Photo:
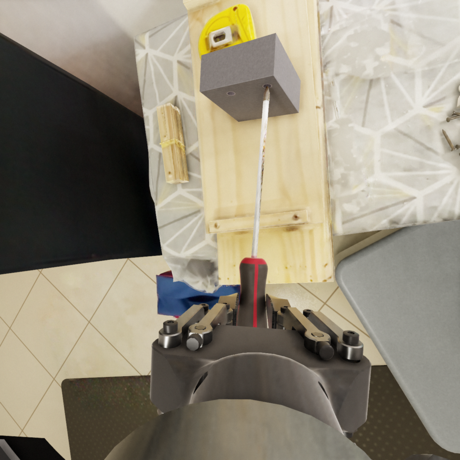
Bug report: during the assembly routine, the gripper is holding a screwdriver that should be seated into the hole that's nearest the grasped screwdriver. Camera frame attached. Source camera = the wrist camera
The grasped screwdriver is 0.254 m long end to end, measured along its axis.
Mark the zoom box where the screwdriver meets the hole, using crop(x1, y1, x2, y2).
crop(210, 60, 310, 160)
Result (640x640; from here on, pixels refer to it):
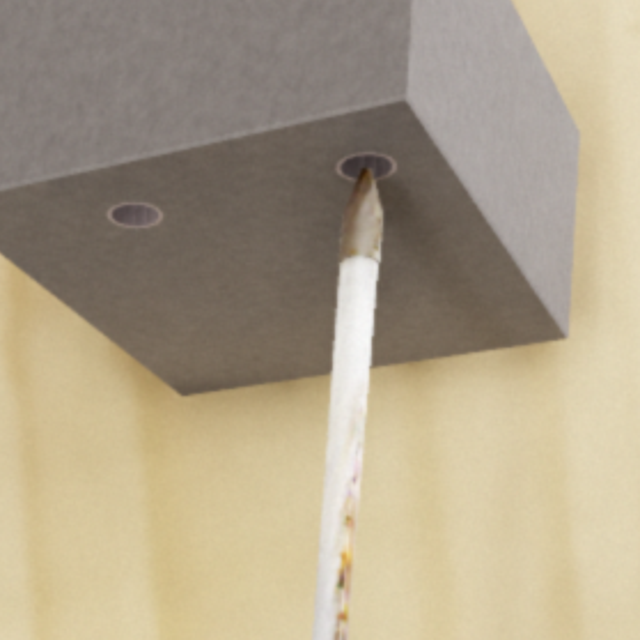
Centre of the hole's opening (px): (366,167)
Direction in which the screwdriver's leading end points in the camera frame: [0.05, -1.00, 0.03]
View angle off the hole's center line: 63 deg
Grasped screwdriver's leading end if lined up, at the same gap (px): (365,172)
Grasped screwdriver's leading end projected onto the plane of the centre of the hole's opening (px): (366,165)
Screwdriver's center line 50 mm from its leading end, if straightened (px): (345,551)
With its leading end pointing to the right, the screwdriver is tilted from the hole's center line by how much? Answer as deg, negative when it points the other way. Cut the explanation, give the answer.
0
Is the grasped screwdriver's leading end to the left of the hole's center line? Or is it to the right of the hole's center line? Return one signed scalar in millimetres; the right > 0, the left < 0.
0.0
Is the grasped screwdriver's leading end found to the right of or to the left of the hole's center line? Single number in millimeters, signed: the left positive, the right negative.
0.0
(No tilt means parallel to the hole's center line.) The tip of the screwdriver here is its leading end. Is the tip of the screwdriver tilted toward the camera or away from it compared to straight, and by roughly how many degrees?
Away from the camera, 3°
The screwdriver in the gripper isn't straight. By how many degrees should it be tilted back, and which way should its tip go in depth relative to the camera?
3°, tip toward the camera
